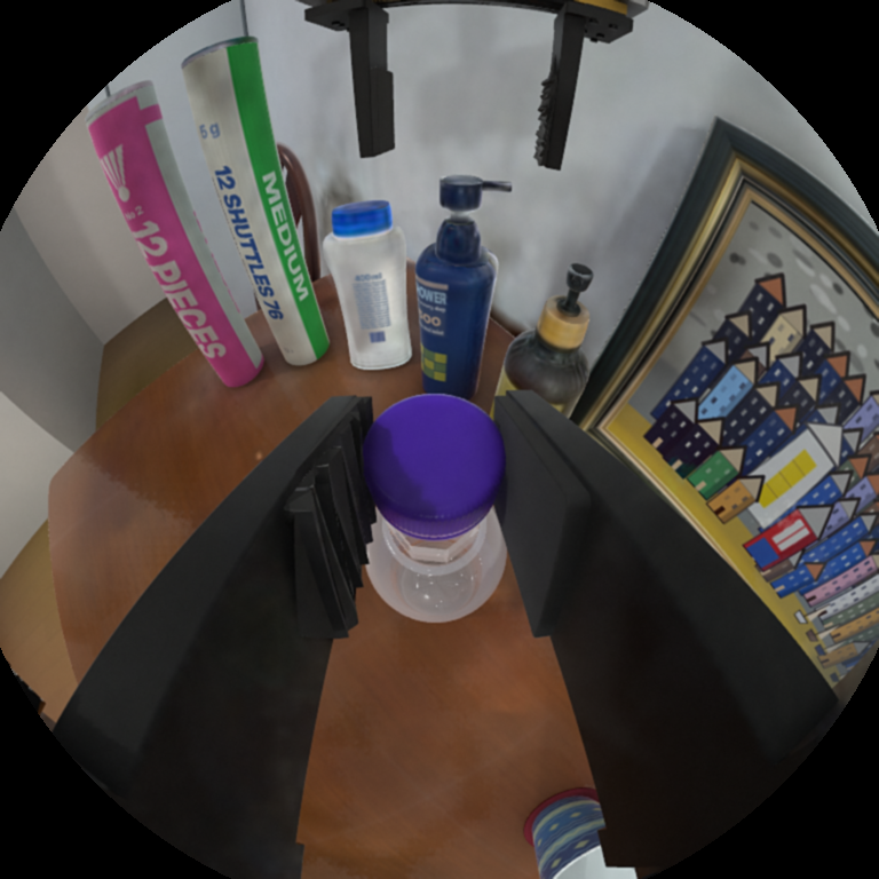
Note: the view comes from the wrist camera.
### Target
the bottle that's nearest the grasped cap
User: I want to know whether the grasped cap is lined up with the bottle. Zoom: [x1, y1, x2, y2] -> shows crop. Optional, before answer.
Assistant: [340, 360, 560, 580]
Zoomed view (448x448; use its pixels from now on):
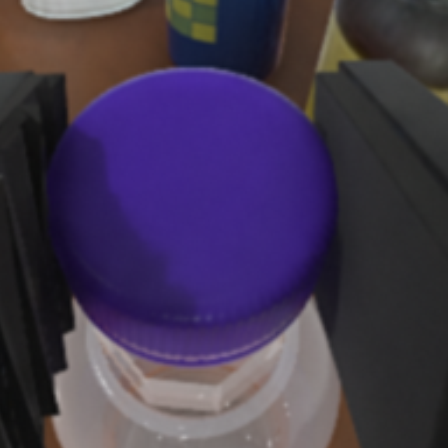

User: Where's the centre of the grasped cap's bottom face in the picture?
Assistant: [192, 248]

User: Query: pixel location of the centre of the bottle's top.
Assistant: [190, 301]

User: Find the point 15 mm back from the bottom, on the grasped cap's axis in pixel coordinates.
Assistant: [191, 184]

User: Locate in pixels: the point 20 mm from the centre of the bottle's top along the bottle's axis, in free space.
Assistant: [188, 237]

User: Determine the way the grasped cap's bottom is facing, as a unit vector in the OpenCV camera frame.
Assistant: [-0.01, 0.53, 0.85]

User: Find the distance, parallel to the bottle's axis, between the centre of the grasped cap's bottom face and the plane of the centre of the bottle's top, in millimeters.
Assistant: 5 mm

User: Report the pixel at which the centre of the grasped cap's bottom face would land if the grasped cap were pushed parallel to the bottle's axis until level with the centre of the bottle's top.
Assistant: [192, 262]

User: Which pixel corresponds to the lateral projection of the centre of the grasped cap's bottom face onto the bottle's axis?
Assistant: [189, 288]

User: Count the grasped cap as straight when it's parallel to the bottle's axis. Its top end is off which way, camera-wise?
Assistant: Away from the camera.

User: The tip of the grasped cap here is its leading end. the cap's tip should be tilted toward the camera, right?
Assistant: no

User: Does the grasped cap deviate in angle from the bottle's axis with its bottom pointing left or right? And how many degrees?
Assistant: Left, 0.2 degrees

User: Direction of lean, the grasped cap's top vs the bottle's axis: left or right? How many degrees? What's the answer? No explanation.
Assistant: Right, 0.2 degrees

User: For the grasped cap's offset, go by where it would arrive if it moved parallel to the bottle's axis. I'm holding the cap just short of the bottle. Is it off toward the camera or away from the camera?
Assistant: It's off away from the camera.
